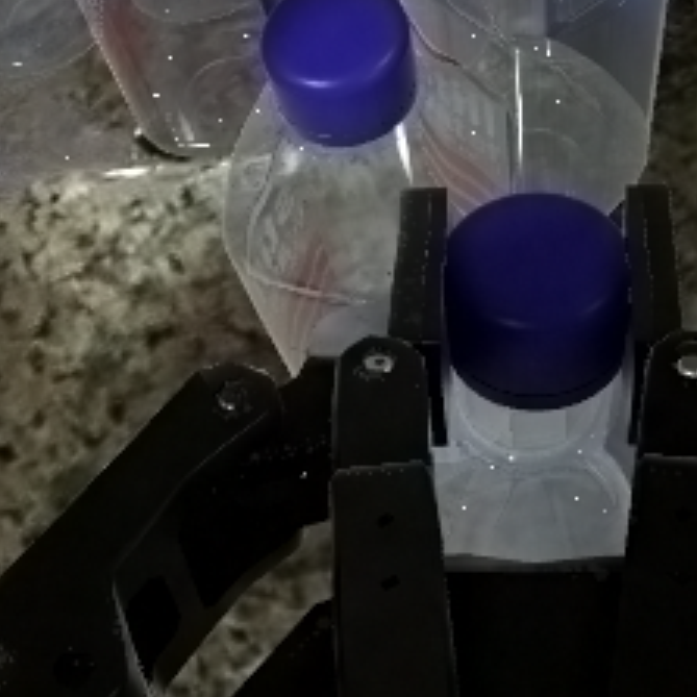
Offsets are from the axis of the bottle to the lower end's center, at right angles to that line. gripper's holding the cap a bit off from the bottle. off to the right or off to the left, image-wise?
to the right
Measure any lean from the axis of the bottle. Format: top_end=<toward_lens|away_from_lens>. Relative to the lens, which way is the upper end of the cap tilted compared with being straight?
top_end=away_from_lens
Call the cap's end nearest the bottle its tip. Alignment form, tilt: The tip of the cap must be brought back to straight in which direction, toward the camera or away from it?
The tip must be brought back 16° away from the camera.
